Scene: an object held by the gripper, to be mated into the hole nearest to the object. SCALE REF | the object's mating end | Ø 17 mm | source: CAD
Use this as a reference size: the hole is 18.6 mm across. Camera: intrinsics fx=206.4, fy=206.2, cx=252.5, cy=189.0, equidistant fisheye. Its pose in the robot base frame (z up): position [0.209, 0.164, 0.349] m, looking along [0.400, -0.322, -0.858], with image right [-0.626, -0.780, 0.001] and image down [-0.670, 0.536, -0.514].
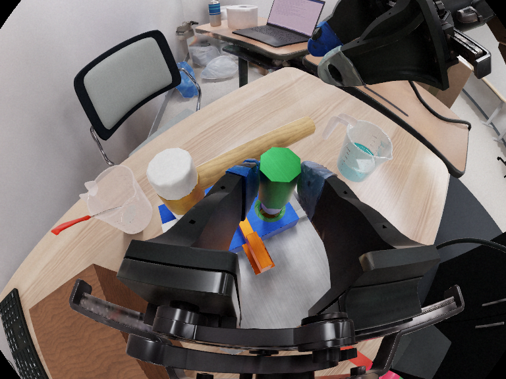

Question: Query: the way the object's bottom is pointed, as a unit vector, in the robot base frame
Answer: [0.07, -0.07, -1.00]

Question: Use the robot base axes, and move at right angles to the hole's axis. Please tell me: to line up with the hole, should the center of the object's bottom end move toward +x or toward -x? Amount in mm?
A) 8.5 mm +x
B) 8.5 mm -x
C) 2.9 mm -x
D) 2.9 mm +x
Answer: D

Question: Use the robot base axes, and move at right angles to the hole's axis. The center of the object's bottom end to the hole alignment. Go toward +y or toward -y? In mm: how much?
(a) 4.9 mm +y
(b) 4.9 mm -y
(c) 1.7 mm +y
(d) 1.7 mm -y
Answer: d

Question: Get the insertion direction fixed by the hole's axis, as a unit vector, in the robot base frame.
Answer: [0.00, 0.00, -1.00]

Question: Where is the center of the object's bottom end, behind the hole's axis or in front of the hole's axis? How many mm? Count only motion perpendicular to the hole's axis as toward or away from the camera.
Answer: in front, 3.1 mm

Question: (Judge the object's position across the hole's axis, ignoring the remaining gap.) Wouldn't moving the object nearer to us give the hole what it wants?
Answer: No

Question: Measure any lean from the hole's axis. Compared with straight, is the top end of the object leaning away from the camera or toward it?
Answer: Toward

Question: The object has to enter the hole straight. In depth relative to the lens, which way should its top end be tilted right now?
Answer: Away from the lens
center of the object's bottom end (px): [271, 206]
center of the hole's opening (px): [270, 207]
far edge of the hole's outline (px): [271, 197]
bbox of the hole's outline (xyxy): [258, 197, 281, 218]
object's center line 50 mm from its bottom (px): [278, 176]
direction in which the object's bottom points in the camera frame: [0.01, 0.43, 0.90]
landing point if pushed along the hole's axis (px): [270, 211]
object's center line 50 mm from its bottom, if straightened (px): [278, 169]
